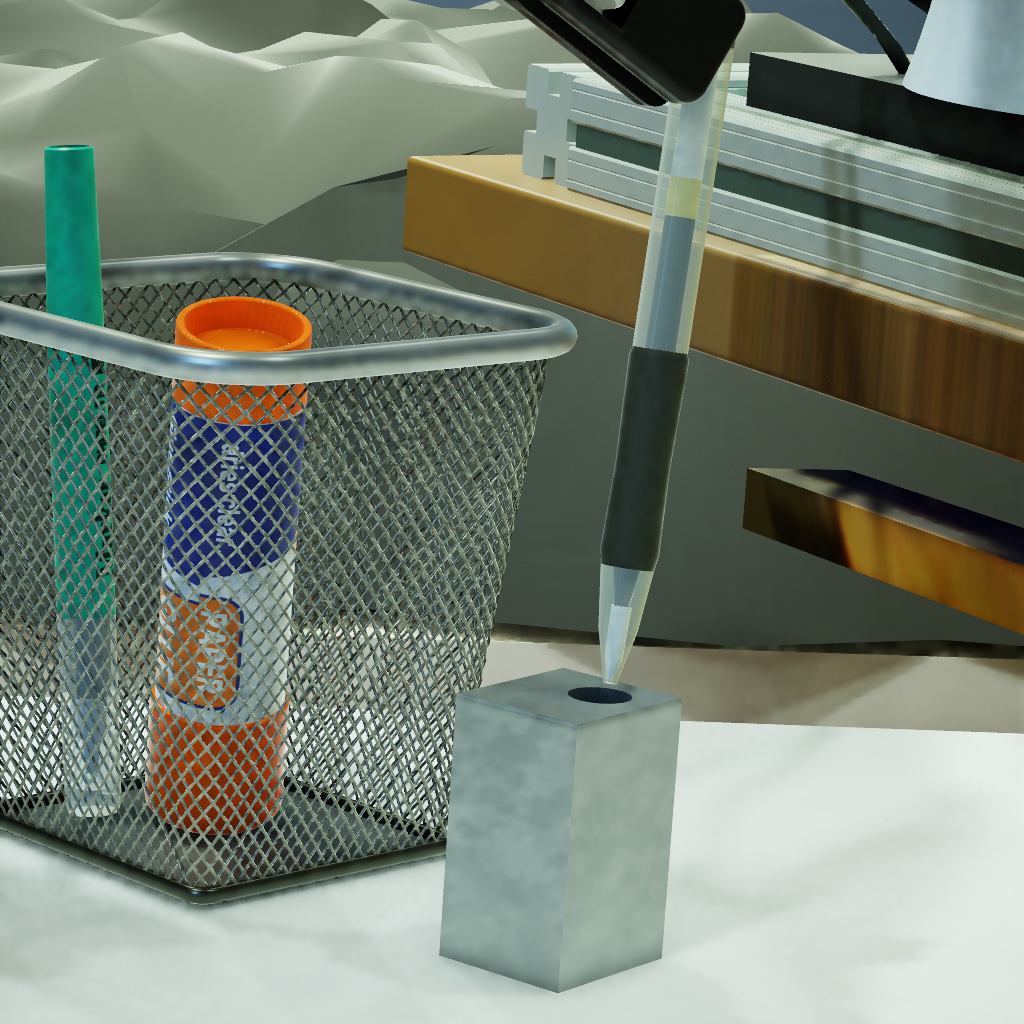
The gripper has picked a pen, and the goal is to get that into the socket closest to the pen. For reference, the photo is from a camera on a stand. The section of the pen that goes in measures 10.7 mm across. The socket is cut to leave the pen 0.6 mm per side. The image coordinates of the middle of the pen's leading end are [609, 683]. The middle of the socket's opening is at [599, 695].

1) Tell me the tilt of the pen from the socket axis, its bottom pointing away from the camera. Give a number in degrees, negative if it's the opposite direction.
-9

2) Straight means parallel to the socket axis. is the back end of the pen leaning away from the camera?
yes

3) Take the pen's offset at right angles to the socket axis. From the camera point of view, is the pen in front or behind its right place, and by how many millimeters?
Behind, 1.8 mm

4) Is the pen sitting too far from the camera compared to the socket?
Yes

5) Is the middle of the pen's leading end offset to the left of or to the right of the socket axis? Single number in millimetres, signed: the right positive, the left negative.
1.6

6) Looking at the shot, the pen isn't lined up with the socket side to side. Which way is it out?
Right

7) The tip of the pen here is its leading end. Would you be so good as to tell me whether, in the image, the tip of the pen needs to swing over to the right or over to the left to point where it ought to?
It needs to swing 4° over to the right.
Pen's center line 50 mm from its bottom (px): [650, 412]
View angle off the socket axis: 76°
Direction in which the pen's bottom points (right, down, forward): [-0.15, 0.99, 0.05]
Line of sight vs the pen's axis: 85°
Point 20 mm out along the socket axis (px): [607, 588]
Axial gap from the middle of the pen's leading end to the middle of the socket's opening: 2.0 mm
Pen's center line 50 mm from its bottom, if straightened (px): [629, 414]
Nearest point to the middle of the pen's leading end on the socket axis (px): [600, 685]
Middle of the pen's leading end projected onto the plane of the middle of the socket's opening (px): [609, 693]
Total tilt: 10°
